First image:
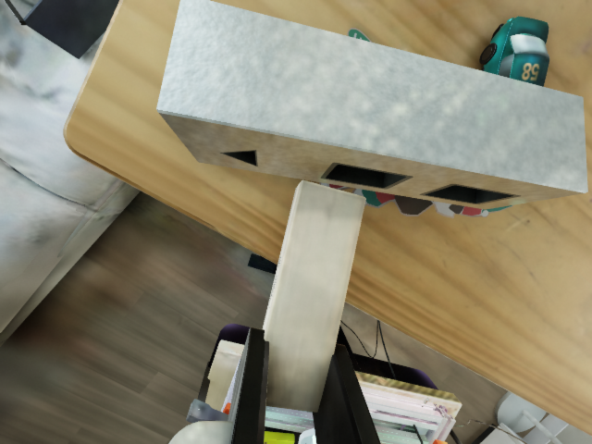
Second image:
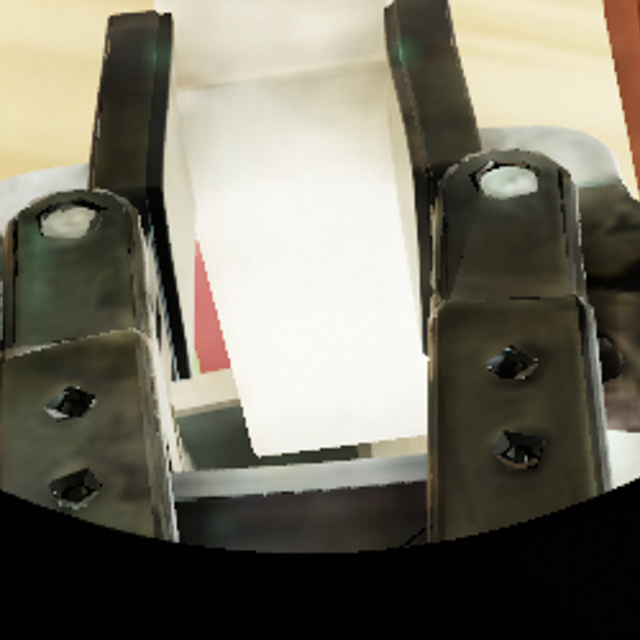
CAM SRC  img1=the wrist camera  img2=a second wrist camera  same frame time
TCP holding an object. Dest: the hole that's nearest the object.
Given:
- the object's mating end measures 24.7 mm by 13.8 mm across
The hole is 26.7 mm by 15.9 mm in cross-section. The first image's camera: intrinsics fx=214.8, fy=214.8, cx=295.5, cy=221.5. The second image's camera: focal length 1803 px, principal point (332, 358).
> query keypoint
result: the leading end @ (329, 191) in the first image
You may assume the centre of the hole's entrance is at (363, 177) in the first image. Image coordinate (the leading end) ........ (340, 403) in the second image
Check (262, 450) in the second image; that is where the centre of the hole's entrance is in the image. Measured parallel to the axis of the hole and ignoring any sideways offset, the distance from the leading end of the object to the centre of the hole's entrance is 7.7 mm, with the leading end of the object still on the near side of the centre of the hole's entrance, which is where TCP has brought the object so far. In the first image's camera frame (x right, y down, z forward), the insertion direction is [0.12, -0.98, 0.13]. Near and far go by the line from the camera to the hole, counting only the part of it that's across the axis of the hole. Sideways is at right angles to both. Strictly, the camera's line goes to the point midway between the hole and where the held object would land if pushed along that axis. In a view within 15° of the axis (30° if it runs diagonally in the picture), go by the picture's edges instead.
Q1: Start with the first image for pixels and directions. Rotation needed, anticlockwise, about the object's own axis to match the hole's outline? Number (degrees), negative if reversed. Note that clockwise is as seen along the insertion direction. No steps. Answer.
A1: +1

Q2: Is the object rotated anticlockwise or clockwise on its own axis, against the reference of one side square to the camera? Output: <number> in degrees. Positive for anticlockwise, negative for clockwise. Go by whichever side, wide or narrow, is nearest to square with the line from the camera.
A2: -15

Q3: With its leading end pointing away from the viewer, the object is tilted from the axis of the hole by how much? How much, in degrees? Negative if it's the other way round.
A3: -1

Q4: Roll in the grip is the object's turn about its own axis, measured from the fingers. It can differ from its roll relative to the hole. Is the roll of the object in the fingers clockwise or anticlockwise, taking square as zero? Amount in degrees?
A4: anticlockwise, 2 degrees

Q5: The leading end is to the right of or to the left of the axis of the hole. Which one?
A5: left

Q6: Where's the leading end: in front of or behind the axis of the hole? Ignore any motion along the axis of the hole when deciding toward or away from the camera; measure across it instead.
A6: in front

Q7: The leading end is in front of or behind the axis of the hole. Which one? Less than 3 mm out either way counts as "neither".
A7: in front

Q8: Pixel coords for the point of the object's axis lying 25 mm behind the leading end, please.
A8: (315, 255)

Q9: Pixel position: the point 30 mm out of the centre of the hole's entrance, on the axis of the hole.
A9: (356, 253)

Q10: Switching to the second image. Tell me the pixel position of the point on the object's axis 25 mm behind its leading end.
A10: (322, 301)

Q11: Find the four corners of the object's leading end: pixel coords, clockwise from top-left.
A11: (247, 373), (423, 349), (436, 435), (255, 459)

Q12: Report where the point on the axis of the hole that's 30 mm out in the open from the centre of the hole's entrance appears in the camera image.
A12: (210, 349)

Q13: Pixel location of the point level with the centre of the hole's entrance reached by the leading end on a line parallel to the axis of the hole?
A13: (350, 428)

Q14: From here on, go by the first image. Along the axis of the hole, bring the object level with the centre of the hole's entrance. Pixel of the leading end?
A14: (331, 172)
